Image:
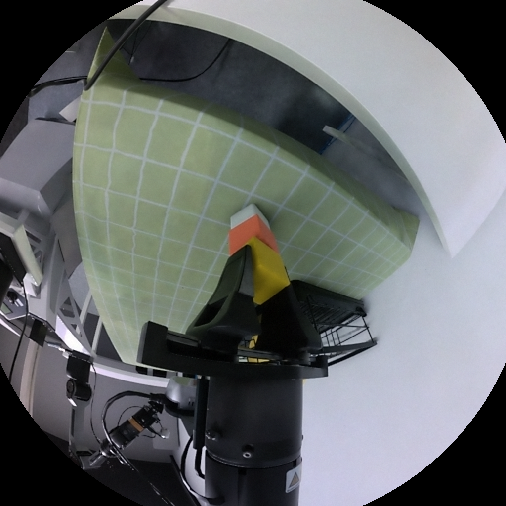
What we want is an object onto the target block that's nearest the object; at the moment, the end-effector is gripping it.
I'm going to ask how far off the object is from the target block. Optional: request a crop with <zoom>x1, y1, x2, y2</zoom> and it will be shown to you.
<zoom>200, 190, 310, 300</zoom>
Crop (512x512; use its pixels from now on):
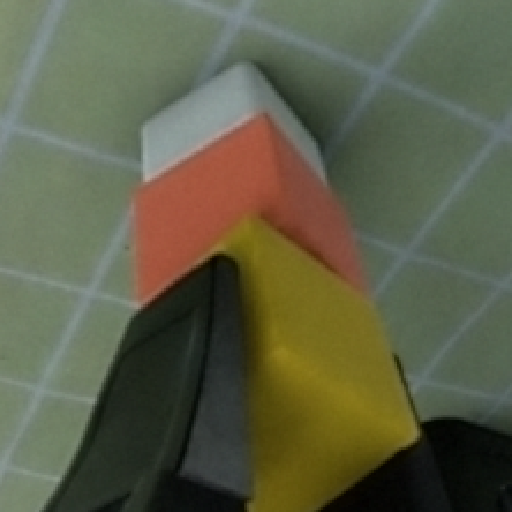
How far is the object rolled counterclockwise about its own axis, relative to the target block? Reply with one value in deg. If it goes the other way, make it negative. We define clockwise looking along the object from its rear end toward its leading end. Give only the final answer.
12
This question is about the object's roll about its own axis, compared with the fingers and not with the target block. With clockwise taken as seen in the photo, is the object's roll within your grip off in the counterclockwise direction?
No
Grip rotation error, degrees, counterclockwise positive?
-5°
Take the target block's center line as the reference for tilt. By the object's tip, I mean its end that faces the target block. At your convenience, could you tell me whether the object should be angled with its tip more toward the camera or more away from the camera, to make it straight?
Toward
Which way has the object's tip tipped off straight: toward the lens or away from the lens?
Away from the lens, by 6°.
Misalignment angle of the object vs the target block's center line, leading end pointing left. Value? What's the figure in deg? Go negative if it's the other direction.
1
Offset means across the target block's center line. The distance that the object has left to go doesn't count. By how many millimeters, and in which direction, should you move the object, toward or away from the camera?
4 mm away from the camera
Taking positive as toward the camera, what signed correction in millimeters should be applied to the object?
-4 mm
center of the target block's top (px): (260, 313)
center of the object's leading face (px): (252, 314)
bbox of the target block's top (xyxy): [134, 217, 379, 392]
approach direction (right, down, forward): [-0.12, -0.71, 0.69]
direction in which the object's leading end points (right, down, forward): [-0.13, -0.63, 0.76]
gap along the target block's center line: 3 mm
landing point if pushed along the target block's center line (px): (250, 301)
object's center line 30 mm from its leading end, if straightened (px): (274, 443)
